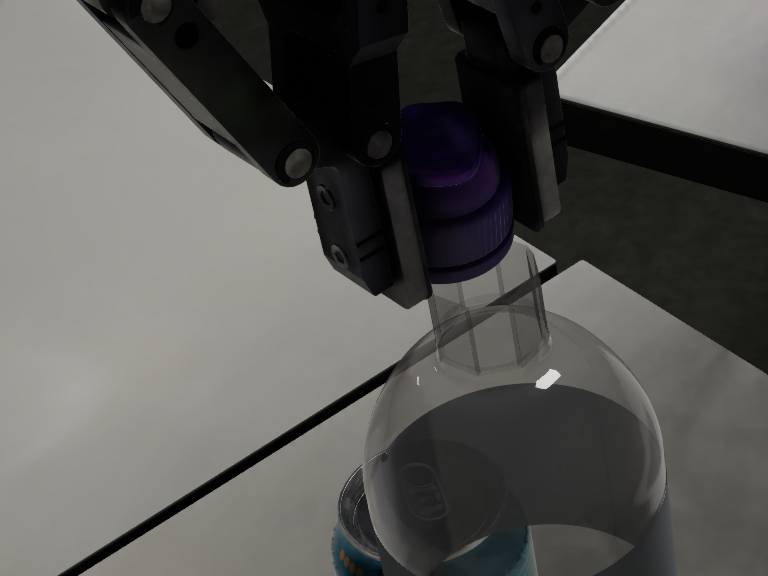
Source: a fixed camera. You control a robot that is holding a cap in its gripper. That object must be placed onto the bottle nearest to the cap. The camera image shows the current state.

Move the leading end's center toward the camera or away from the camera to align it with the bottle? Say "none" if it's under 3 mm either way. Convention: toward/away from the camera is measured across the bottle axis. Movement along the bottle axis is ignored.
none
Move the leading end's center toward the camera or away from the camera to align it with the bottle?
away
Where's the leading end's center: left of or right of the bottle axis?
left
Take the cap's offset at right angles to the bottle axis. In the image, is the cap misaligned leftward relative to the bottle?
Yes
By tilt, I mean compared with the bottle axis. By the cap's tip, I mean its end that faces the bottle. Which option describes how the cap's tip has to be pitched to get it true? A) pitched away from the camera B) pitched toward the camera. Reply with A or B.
B
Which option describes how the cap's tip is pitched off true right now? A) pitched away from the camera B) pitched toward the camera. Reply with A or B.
A
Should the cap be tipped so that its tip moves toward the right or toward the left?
Its tip should move toward the right.
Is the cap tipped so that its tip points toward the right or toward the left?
Its tip points toward the left.
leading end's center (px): (440, 232)
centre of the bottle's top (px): (479, 271)
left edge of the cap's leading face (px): (366, 239)
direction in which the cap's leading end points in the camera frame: [0.05, 0.68, 0.73]
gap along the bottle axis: 13.1 mm
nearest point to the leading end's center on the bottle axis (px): (471, 224)
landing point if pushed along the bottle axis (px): (448, 278)
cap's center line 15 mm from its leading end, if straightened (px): (430, 176)
